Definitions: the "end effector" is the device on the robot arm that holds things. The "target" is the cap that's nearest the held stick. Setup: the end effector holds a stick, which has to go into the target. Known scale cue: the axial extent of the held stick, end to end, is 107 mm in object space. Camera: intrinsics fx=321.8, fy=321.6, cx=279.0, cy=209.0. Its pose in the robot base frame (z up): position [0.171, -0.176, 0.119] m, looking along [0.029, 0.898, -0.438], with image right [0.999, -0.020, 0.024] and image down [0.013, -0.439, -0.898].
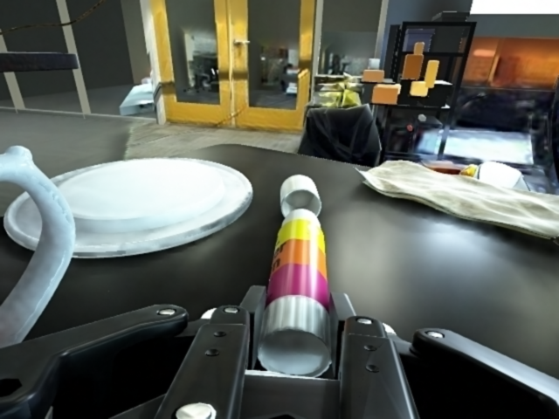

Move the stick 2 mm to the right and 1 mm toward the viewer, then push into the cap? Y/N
No. Tilt the stick's rear end 6 deg to the right, pivoting on its leading end. Then make that move, and guide it straight in.
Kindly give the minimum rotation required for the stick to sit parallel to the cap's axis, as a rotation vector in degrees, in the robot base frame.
[0, 0, 6]
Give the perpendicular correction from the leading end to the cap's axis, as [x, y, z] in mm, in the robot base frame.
[1.7, 0.0, 1.7]
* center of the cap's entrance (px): (301, 206)
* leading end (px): (301, 224)
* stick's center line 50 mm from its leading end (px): (298, 267)
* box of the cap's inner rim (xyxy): [282, 189, 319, 223]
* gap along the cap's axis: 24 mm
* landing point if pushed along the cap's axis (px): (298, 208)
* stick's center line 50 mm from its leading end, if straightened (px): (308, 268)
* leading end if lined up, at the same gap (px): (303, 222)
